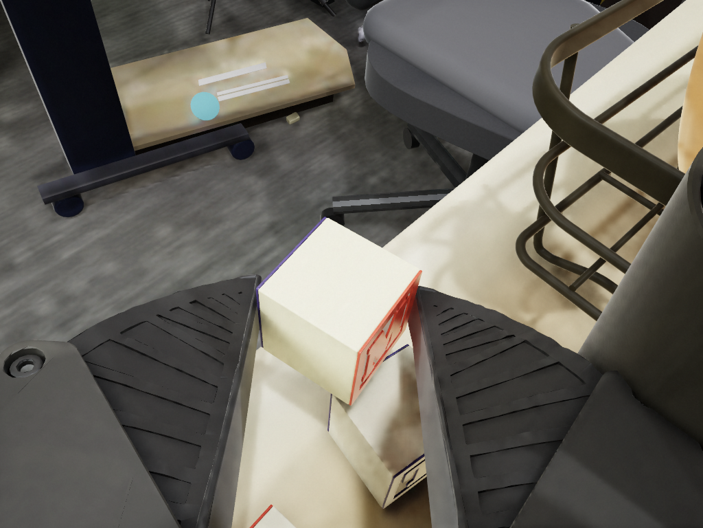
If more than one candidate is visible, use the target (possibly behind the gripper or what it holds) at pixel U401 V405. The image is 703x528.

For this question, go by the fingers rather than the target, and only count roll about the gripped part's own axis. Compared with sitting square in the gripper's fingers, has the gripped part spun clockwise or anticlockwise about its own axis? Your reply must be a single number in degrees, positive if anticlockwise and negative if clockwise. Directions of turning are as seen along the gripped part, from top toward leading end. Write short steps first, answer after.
Across its leading end, its midline runs from [292, 312] to [379, 366]
Square in the fingers, that would run from [282, 336] to [387, 340]
So it's rolled about 33° clockwise
=> -33
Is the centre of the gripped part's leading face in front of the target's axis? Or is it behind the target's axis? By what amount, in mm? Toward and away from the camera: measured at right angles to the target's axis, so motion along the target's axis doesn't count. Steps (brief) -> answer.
Leading end at [334, 338], target at [401, 405]
Gap along the axis ≈ 11.8 mm
Pushed straight on, it lands at [333, 358]
Its miss has a component of 32.0 px away from the viewer
Scale that way ≈ 3.09 px/mm
Offset = 32.0 / 3.09 = 10.4 mm
=> 10.4 mm behind
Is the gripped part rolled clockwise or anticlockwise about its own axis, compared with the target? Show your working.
Across its leading end, its midline runs from [292, 312] to [379, 366]
Matched to the target, that would run from [306, 301] to [366, 378]
So it's rolled about 21° anticlockwise
=> Anticlockwise
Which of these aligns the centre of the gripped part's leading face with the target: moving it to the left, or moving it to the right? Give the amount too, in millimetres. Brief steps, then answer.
Leading end at [334, 338], target at [401, 405]
Gap along the axis ≈ 11.8 mm
Pushed straight on, it lands at [333, 358]
Its miss has a component of 76.1 px to the left
Scale that way ≈ 3.42 px/mm
Offset = 76.1 / 3.42 = 22.3 mm
=> 22.3 mm right
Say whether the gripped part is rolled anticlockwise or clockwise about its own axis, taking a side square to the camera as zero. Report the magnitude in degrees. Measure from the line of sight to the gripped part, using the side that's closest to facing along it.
29° clockwise
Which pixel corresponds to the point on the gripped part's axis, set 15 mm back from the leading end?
[338, 310]
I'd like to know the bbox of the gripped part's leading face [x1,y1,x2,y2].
[261, 279, 405, 406]
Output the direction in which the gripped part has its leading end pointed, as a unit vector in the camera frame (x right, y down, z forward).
[-0.08, 0.60, 0.80]
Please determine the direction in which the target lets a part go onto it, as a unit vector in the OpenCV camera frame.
[-0.07, 0.61, 0.79]
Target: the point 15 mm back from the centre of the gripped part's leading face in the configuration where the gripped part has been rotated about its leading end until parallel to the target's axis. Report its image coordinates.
[337, 309]
